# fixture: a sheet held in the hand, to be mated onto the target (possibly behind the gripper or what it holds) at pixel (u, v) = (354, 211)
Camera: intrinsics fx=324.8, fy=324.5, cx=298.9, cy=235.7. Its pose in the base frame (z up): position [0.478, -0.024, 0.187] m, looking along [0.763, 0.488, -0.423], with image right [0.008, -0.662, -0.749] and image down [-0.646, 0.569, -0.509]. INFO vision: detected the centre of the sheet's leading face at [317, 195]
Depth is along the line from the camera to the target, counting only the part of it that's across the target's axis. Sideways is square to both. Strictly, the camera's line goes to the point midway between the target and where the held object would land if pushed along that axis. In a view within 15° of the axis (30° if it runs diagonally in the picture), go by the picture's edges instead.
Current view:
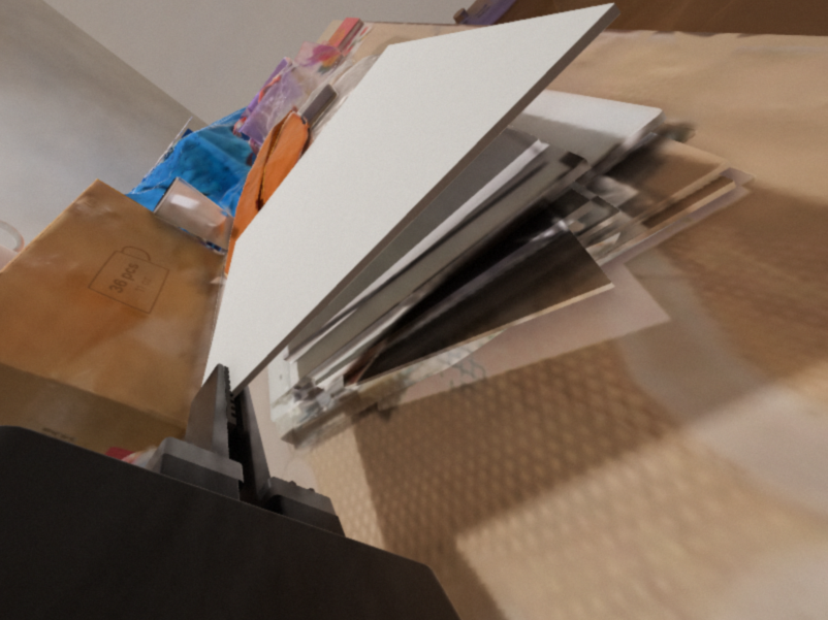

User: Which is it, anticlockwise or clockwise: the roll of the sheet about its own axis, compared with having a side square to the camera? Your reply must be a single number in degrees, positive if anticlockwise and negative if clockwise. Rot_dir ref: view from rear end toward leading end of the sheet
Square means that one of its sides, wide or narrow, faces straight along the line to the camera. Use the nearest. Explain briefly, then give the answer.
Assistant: Across its leading end, its midline runs from [225, 305] to [449, 39]
Square to the camera, that would run from [222, 326] to [427, 46]
So it's rolled about 13° clockwise
Answer: -13
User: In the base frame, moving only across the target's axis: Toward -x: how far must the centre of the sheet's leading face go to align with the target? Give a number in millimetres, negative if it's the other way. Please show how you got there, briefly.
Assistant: Move toward the bottom of the picture ≈ -7.9 mm, along [-0.39, 0.92, 0.00]
Move away from the viewer ≈ 51.7 mm, along [0.92, 0.39, 0.00]
x: -7.9 × -0.39 + 51.7 × 0.92 = 50.6 mm
Answer: -50.6
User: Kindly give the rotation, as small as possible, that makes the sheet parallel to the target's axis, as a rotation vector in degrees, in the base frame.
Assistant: [4, -5, 0]
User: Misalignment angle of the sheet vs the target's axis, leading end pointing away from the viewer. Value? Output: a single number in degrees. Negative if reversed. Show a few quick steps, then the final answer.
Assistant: If it were straight, the sheet would be seen about 67° from end-on
It's seen about 72° from end-on
Its rear end leans 72 - 67 = 5° away from the viewer, so its leading end points toward the viewer
Answer: -5
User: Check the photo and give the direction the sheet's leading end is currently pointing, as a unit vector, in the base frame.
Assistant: [-0.08, -0.06, -0.99]
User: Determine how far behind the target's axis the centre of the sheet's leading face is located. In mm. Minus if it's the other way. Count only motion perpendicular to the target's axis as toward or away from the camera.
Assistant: -51.7
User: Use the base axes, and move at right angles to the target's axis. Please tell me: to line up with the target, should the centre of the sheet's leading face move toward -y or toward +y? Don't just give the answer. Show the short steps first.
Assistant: Move toward the bottom of the picture ≈ -7.9 mm, along [-0.39, 0.92, 0.00]
Move away from the viewer ≈ 51.7 mm, along [0.92, 0.39, 0.00]
y: -7.9 × 0.92 + 51.7 × 0.39 = 12.9 mm
Answer: +y
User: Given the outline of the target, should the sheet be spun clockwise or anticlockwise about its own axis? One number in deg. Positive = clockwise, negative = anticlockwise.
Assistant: 1
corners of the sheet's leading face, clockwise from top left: [391, 48], [622, 12], [197, 435], [238, 243]
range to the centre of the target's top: 27.9 cm
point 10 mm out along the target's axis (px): [346, 204]
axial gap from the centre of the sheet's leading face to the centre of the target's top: 58.0 mm
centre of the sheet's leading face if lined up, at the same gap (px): [303, 170]
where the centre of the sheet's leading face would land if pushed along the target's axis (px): [377, 242]
